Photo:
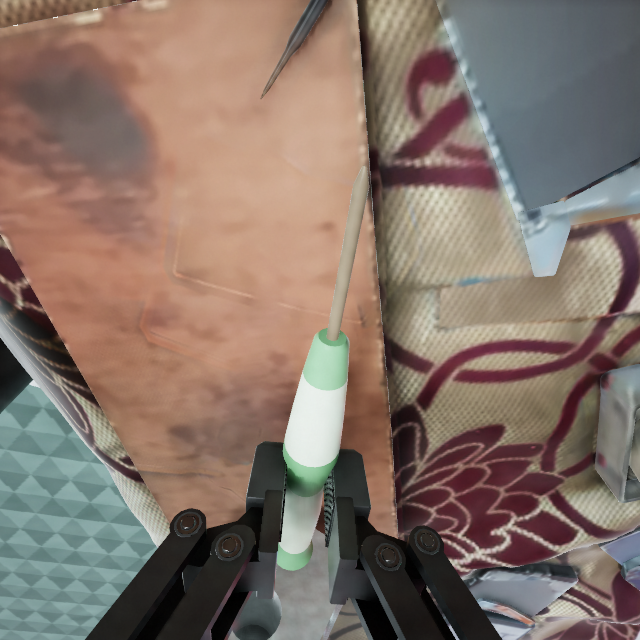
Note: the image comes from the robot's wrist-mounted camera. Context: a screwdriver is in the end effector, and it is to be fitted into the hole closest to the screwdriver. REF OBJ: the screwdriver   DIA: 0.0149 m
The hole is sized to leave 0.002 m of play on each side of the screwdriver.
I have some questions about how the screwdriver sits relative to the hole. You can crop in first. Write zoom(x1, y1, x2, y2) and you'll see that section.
zoom(150, 400, 390, 640)
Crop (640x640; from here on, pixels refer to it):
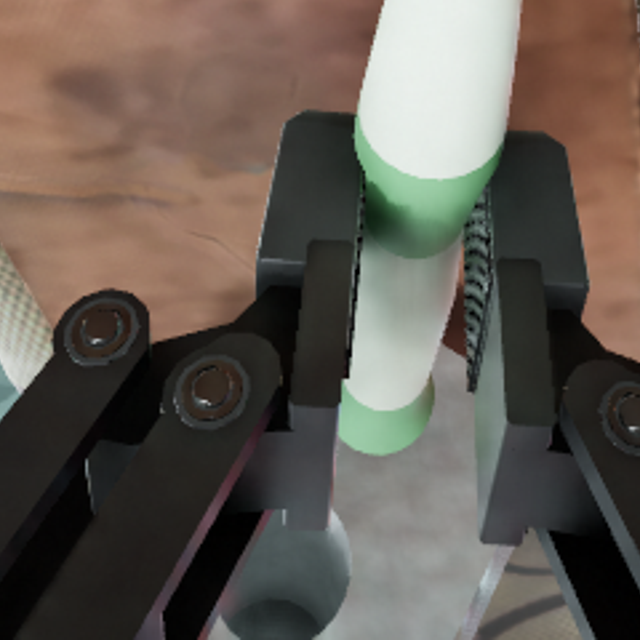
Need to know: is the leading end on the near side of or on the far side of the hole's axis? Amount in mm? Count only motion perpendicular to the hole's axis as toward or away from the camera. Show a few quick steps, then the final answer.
Leading end at [378, 398], hole at [282, 565]
Gap along the axis ≈ 21.7 mm
Pushed straight in, it lands at [362, 481]
Its miss has a component of 95.5 px to the far side
Scale that way ≈ 7.95 px/mm
Offset = 95.5 / 7.95 = 12.0 mm
So: Far side, 12.0 mm
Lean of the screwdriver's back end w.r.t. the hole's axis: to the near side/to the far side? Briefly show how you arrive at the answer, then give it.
If it were straight, the screwdriver would be seen about 29° from end-on
It's seen about 21° from end-on
Its back end leans 29 - 21 = 8° to the near side, so its leading end points to the far side
So: Near side
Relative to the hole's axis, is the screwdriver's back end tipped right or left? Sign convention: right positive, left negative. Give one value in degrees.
-1
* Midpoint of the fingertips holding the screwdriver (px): [420, 140]
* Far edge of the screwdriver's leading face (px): [386, 342]
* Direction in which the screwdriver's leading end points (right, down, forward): [-0.12, 0.77, 0.62]
